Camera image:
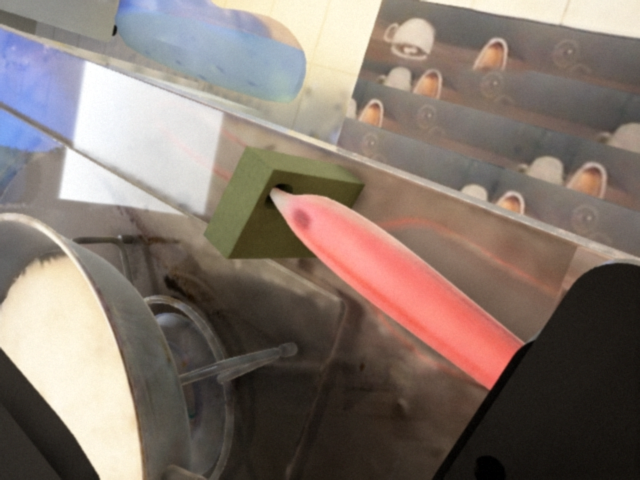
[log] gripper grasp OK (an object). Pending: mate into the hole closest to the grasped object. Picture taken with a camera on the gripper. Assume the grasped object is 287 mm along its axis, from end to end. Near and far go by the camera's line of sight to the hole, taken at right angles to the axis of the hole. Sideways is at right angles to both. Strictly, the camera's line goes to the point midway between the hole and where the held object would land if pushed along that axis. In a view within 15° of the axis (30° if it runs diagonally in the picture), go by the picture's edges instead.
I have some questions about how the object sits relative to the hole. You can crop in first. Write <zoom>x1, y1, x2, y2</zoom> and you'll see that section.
<zoom>230, 140, 330, 240</zoom>
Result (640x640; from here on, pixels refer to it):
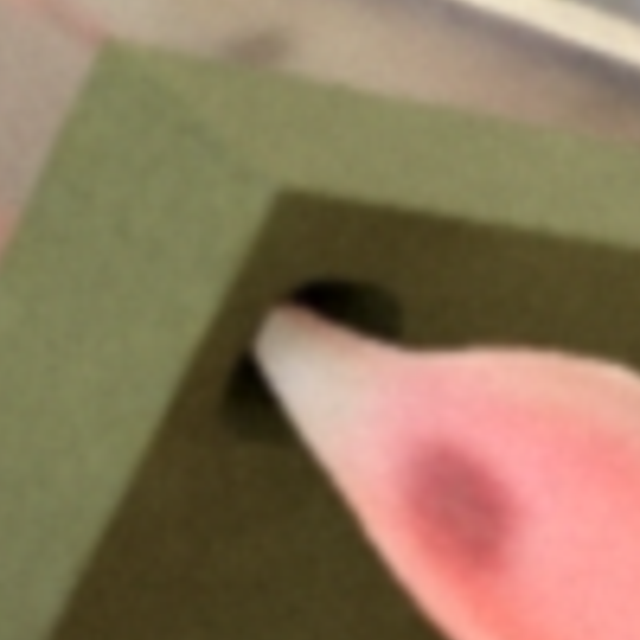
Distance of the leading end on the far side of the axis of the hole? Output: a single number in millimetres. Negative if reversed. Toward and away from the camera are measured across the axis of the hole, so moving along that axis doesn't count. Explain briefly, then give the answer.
Leading end at (280,334), hole at (313,364)
Gap along the axis ≈ 1.2 mm
Pushed straight in, it lands at (269,325)
Its miss has a component of 58.7 px towards the camera
Scale that way ≈ 8.94 px/mm
Offset = 58.7 / 8.94 = 6.6 mm
Answer: -6.6
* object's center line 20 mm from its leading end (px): (477,484)
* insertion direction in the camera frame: [-0.64, -0.58, 0.50]
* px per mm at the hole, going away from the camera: 8.7
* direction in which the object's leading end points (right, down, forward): [-0.67, -0.52, 0.54]
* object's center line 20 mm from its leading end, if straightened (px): (470,504)
